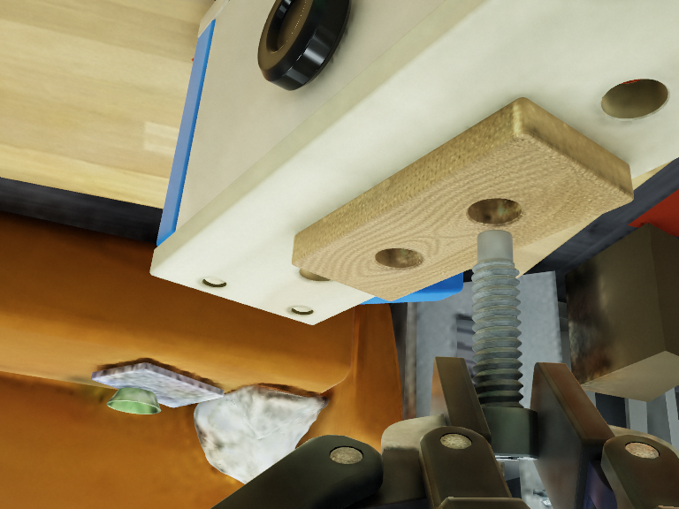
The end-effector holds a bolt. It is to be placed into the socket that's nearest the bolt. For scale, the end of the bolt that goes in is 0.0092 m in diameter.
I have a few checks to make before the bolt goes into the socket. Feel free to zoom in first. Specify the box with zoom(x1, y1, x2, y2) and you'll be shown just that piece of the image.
zoom(380, 120, 640, 380)
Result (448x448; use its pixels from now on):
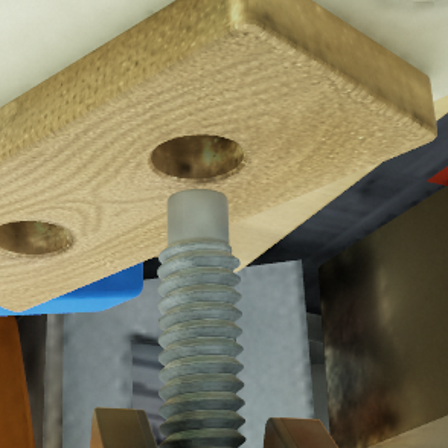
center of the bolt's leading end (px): (197, 197)
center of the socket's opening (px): (197, 159)
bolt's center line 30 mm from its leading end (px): (201, 409)
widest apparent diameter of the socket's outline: 93 px
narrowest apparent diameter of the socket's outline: 45 px
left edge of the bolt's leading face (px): (166, 198)
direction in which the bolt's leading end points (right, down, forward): [0.05, -0.95, 0.31]
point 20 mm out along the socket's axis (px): (201, 286)
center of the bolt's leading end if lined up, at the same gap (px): (199, 203)
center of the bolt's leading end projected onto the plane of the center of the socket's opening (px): (195, 153)
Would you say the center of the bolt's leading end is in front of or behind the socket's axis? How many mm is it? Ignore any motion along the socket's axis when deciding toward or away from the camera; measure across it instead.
in front, 1.8 mm
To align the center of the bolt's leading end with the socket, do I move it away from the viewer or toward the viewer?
away
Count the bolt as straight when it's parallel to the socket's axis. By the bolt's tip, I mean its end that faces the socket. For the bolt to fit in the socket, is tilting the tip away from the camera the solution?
Yes
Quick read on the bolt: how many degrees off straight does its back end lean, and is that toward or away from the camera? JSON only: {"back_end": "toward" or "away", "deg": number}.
{"back_end": "away", "deg": 8}
